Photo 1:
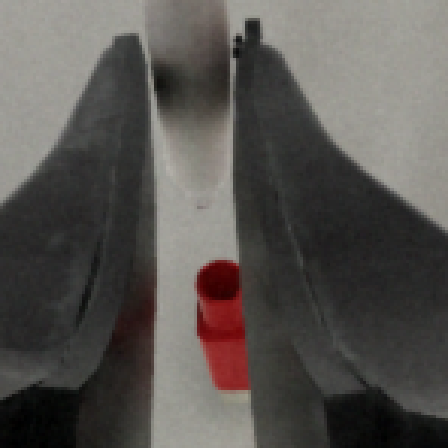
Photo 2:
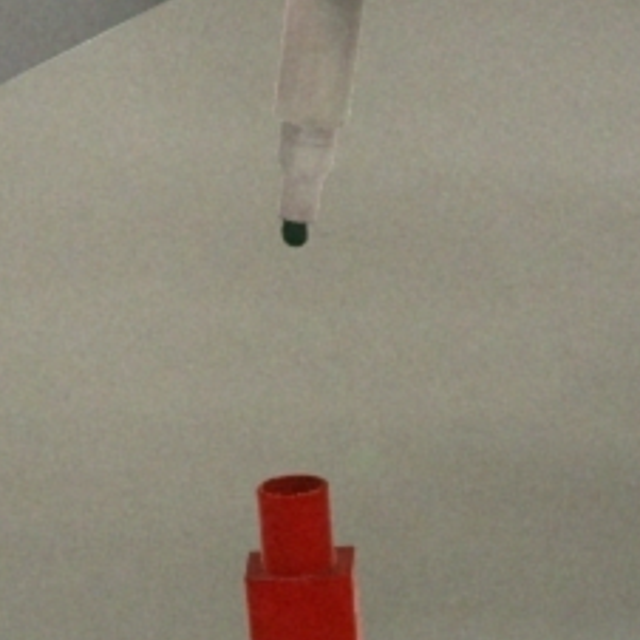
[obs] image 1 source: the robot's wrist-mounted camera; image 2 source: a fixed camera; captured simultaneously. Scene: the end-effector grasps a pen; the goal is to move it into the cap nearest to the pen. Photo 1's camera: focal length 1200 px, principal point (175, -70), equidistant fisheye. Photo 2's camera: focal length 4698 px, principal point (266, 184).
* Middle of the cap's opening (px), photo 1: (220, 281)
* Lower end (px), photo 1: (202, 201)
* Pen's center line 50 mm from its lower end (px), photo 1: (188, 46)
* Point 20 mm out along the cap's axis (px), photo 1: (206, 222)
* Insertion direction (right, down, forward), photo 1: [0.14, 0.71, 0.69]
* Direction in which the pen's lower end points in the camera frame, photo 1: [0.05, 0.56, 0.83]
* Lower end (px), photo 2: (293, 247)
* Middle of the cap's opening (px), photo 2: (292, 485)
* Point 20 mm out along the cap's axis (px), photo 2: (278, 329)
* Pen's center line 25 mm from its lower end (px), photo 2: (319, 44)
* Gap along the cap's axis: 30.0 mm
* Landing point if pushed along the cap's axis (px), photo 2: (313, 482)
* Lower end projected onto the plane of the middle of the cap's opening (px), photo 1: (224, 293)

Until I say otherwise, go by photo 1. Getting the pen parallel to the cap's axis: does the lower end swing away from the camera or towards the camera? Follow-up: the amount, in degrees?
Towards, 12.7 deg

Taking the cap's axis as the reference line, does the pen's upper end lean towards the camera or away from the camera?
Towards

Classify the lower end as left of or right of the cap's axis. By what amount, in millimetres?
Right, 0.2 mm

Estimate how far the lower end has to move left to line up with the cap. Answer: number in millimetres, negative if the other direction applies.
0.2

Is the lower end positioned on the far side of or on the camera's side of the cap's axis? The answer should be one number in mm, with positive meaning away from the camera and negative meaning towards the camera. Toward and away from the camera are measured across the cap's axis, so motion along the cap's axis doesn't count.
-2.6

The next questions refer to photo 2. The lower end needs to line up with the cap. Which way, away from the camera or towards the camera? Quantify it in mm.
Towards, 0.5 mm

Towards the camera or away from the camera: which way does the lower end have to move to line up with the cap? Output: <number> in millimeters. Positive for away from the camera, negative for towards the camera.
-0.5
